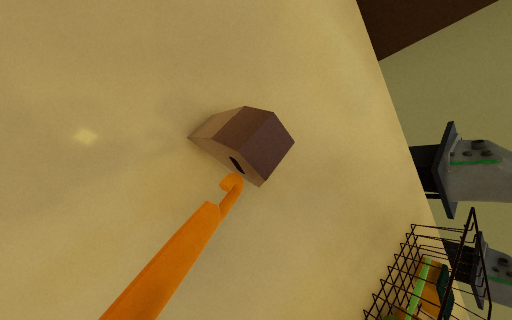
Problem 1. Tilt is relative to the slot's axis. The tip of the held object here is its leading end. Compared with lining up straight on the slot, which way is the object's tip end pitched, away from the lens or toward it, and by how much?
Away from the lens, 23.2°
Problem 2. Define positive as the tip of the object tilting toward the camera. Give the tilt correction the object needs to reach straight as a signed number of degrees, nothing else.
23.2
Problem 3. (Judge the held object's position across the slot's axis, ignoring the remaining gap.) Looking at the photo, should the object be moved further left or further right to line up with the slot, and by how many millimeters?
Further left, 6.0 mm
